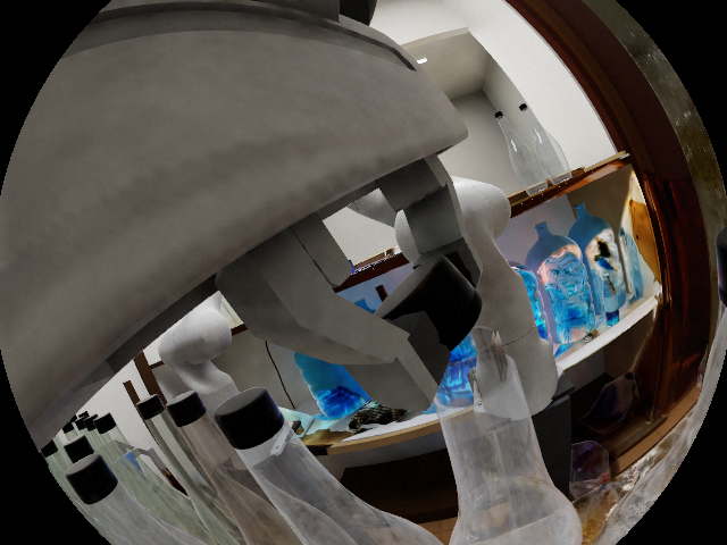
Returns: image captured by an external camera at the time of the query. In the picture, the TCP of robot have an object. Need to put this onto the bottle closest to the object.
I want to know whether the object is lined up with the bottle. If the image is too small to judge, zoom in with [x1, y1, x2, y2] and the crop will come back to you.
[390, 230, 550, 390]
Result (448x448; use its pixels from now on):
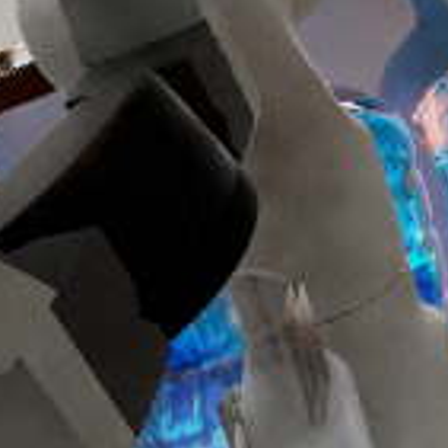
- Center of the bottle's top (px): (199, 321)
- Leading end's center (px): (151, 278)
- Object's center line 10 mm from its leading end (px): (90, 214)
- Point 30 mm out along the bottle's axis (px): (99, 68)
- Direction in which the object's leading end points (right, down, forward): [0.71, 0.71, 0.00]
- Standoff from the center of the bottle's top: 7 mm
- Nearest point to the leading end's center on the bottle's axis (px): (179, 265)
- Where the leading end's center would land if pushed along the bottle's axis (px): (172, 334)
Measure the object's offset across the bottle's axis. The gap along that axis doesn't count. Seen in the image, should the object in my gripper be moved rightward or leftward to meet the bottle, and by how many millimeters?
Rightward, 3 mm
